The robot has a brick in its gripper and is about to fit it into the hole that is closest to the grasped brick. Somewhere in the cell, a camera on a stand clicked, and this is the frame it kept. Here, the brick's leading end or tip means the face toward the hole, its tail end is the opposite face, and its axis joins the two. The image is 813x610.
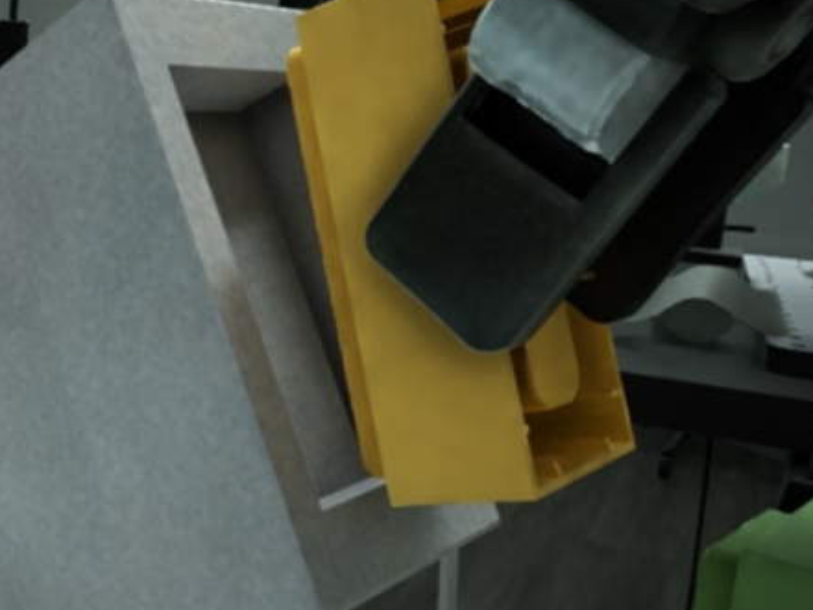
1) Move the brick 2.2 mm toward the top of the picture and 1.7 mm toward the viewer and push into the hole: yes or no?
No. Swing the brick's tail end 10° toward the top of the picture, pivoting on its leading end. Then make that move, and push it straight in.
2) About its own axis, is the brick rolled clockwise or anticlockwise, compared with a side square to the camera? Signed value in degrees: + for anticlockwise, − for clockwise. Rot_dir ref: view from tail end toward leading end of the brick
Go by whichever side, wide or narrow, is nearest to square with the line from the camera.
-3
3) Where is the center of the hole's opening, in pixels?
(310, 267)
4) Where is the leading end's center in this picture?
(375, 255)
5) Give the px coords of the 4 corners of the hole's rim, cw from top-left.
(166, 64), (301, 72), (445, 457), (322, 511)
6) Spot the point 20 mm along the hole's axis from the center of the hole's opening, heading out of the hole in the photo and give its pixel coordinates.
(424, 216)
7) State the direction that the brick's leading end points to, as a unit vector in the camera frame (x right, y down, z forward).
[-0.71, 0.19, 0.68]
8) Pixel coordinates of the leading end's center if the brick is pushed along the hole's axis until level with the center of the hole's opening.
(323, 278)
